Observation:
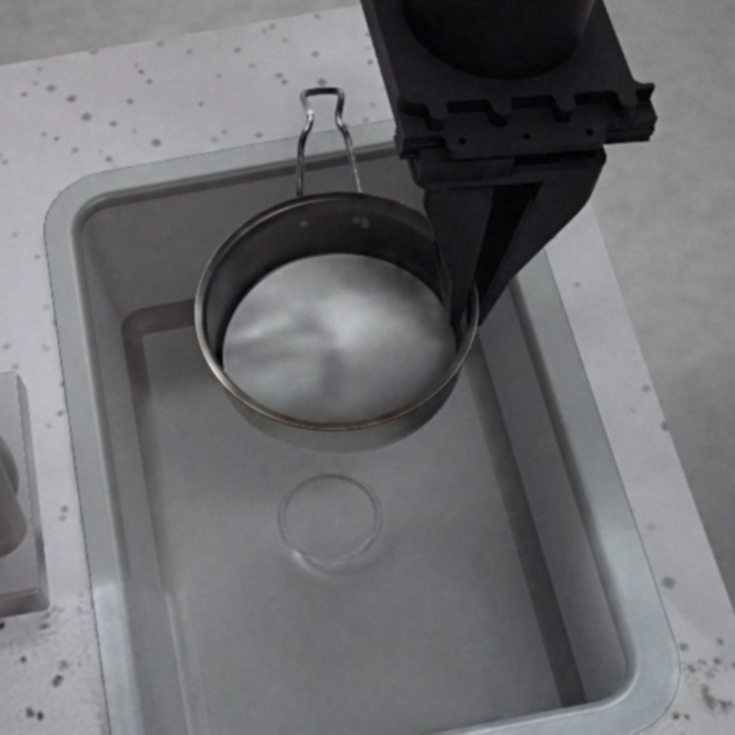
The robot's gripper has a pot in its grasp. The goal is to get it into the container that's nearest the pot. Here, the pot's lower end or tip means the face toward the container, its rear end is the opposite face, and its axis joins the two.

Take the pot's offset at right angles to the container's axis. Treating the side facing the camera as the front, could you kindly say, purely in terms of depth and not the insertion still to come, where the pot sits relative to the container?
Behind it

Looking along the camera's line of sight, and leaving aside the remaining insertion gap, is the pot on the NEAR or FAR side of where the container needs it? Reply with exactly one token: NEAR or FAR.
FAR

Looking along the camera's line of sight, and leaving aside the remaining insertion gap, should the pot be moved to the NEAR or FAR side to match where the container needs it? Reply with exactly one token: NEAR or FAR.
NEAR

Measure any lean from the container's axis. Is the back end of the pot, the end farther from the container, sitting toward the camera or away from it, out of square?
Toward the camera

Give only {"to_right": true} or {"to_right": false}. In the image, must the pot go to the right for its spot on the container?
{"to_right": false}

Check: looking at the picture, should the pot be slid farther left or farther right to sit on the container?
Farther left
